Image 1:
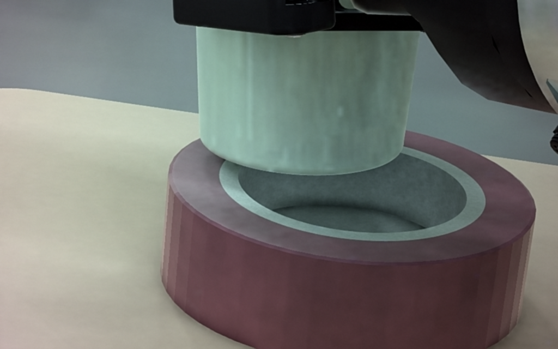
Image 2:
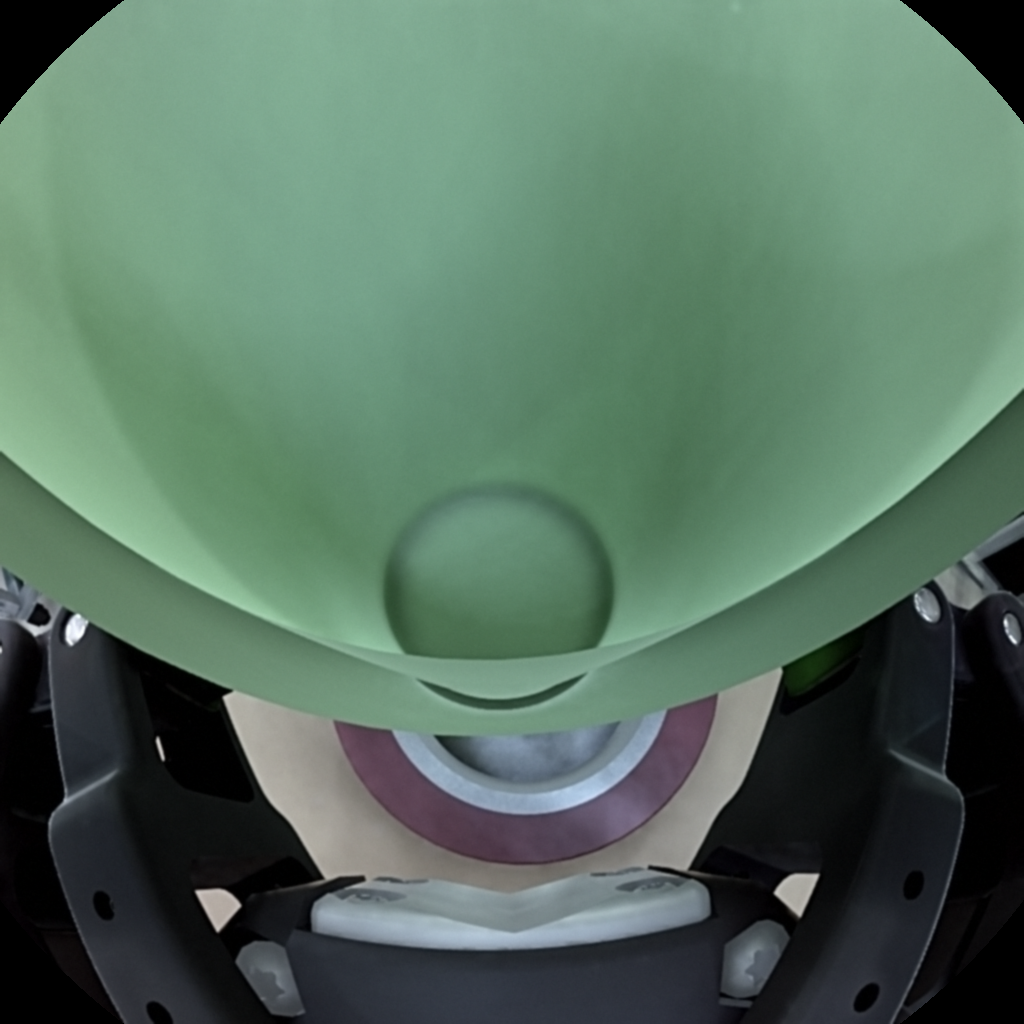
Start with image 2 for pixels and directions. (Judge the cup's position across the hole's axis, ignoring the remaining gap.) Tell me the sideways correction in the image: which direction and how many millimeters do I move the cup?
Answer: Right, 8.4 mm
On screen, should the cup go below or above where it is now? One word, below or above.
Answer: below
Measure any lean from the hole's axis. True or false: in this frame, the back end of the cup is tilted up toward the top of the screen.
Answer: True
